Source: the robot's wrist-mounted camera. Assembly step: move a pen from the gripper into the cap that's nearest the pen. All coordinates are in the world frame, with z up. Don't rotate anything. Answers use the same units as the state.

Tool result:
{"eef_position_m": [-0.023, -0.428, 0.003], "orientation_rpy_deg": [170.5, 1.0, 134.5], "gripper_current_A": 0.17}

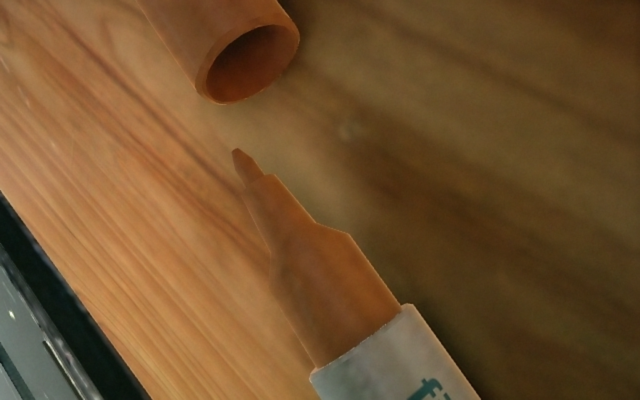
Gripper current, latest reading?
0.17 A
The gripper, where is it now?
[-0.023, -0.428, 0.003]
